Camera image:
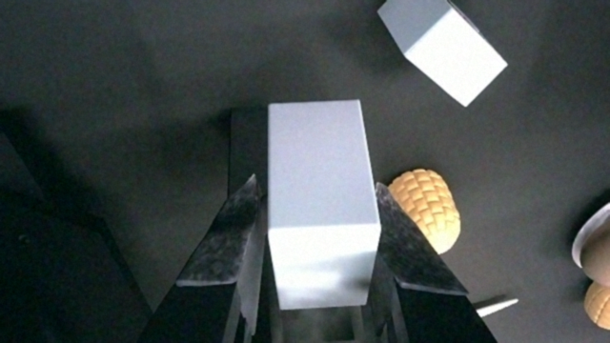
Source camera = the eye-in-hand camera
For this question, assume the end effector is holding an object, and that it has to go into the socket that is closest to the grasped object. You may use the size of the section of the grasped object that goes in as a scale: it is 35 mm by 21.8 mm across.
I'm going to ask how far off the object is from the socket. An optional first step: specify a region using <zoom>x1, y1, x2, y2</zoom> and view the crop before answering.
<zoom>150, 13, 480, 343</zoom>
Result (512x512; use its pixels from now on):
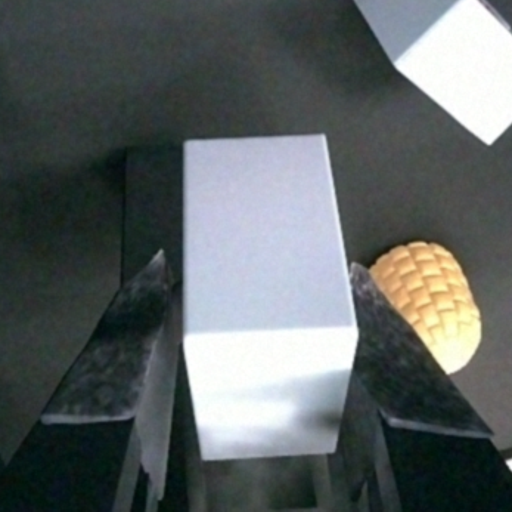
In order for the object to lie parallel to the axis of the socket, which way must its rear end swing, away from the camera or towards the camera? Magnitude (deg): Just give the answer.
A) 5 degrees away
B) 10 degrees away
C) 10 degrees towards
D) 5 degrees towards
B
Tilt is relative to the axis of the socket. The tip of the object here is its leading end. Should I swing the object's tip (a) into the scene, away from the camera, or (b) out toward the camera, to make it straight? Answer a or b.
b
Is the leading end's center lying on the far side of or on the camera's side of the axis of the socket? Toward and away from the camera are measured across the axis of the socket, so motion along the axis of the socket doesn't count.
camera's side
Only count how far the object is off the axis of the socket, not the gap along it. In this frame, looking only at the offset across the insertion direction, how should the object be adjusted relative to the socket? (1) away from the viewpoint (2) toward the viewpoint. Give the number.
1
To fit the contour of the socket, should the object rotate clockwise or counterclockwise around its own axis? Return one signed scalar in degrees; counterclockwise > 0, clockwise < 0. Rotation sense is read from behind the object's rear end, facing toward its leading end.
+3
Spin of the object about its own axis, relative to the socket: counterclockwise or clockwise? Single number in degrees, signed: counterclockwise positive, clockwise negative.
-3
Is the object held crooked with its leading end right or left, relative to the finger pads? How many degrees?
0 degrees
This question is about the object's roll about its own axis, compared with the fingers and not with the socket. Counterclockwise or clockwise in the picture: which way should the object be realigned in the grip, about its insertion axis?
clockwise
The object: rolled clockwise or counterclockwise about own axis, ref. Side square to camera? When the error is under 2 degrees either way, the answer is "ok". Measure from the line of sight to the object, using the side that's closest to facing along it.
counterclockwise
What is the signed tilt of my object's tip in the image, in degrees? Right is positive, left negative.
3°
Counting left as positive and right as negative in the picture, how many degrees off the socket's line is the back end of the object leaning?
3°
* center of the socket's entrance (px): [259, 421]
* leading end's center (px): [261, 361]
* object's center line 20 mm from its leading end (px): [261, 294]
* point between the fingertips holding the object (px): [260, 284]
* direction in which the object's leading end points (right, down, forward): [0.02, 0.62, 0.79]
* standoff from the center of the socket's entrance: 2.0 cm
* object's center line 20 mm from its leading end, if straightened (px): [270, 277]
